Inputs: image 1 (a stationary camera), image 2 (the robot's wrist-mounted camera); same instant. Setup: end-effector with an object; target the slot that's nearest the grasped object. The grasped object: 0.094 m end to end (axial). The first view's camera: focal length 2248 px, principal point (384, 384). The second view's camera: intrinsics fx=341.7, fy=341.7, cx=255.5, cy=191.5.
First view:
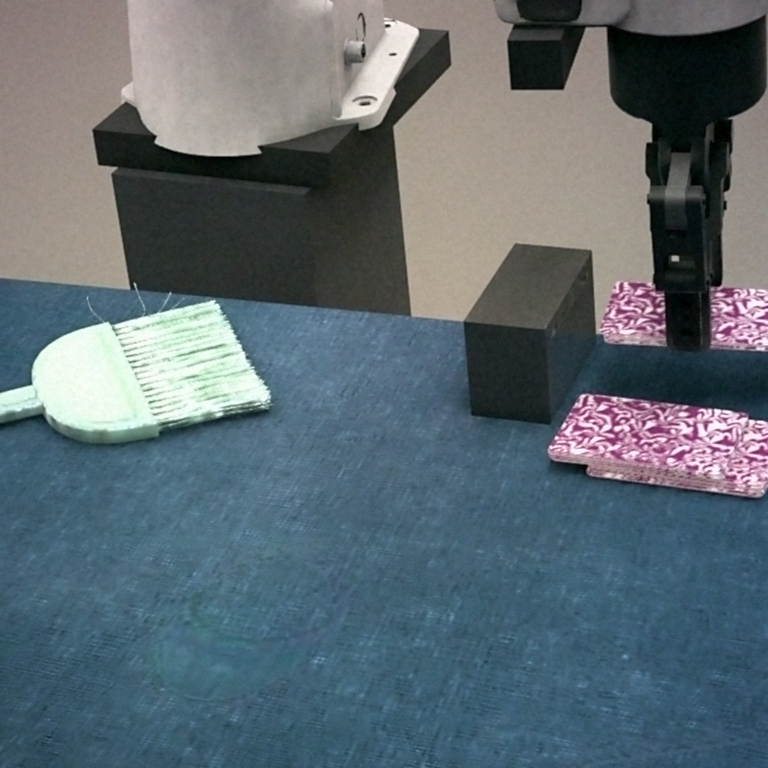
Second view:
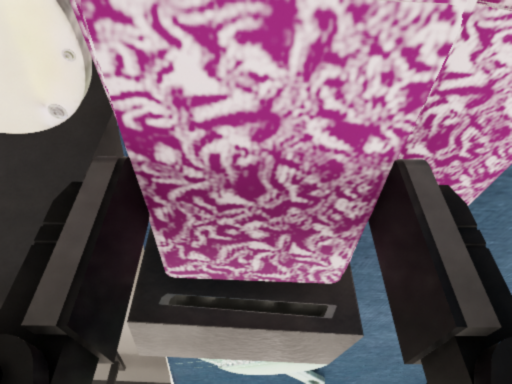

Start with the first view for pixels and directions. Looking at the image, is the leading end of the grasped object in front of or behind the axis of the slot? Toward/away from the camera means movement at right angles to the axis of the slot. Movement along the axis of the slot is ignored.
Behind

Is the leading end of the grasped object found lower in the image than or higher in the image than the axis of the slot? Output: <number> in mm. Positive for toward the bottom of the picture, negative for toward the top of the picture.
2

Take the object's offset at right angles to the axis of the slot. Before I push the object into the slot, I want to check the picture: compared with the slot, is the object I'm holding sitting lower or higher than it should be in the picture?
lower

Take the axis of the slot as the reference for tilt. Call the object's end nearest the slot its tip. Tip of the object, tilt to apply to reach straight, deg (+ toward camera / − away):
-8°

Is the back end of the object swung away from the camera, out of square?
Yes

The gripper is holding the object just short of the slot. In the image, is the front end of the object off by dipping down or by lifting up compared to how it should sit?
down

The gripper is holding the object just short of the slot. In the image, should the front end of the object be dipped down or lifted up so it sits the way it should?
up

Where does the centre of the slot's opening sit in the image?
(570, 303)

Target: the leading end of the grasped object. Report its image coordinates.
(605, 310)

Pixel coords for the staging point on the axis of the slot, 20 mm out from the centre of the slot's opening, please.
(607, 306)

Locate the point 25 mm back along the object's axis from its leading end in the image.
(654, 312)

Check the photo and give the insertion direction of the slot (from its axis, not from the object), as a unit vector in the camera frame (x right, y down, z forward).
[-0.93, -0.11, 0.35]

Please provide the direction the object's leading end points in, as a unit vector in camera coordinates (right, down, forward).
[-0.98, -0.06, 0.21]

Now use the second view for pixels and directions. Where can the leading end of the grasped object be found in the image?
(257, 277)

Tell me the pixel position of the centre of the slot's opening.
(251, 306)

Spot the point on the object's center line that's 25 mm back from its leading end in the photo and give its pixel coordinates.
(259, 235)

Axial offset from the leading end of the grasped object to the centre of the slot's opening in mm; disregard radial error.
19 mm

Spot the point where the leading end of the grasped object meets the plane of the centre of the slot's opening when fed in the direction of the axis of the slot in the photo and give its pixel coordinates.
(250, 299)

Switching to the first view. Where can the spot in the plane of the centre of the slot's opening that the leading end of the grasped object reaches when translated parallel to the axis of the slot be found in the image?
(570, 306)
